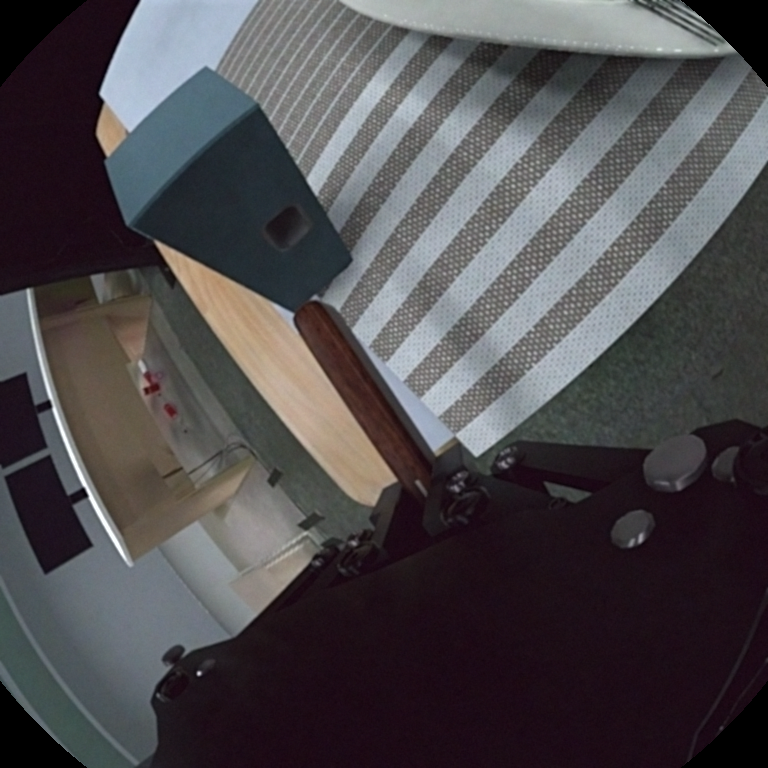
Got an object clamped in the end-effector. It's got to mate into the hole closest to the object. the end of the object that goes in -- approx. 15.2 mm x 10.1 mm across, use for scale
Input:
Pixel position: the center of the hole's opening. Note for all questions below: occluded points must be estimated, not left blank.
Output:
(288, 228)

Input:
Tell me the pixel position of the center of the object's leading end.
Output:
(309, 307)

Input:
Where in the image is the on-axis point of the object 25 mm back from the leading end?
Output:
(358, 381)

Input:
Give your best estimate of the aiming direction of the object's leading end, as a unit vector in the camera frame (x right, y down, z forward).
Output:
[-0.56, -0.82, 0.08]

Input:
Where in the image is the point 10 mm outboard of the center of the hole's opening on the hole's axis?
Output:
(305, 248)

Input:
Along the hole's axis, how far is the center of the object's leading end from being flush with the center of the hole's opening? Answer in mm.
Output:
26.8 mm

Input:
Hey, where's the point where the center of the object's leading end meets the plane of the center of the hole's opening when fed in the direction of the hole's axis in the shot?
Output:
(263, 247)

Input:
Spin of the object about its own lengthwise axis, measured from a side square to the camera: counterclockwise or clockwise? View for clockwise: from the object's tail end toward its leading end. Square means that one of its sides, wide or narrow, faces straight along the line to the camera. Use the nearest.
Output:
counterclockwise

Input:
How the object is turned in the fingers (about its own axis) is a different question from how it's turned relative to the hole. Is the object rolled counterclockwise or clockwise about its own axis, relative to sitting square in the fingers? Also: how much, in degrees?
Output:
1° counterclockwise

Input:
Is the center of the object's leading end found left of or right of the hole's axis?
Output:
left

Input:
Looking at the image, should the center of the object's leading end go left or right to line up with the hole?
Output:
right

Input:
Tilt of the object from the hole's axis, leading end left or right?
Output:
right

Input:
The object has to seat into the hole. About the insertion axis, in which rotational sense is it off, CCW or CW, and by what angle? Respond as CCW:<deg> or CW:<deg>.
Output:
CCW:9
